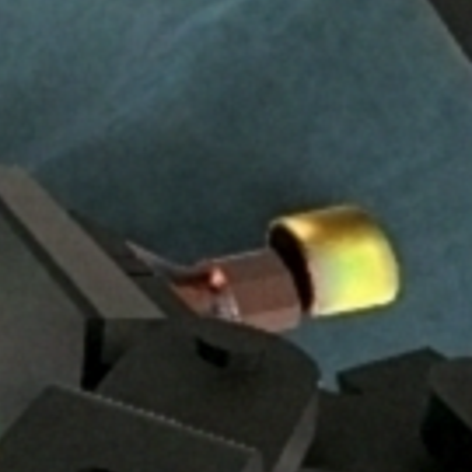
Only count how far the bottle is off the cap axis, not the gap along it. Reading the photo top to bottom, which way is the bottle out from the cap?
Toward the bottom
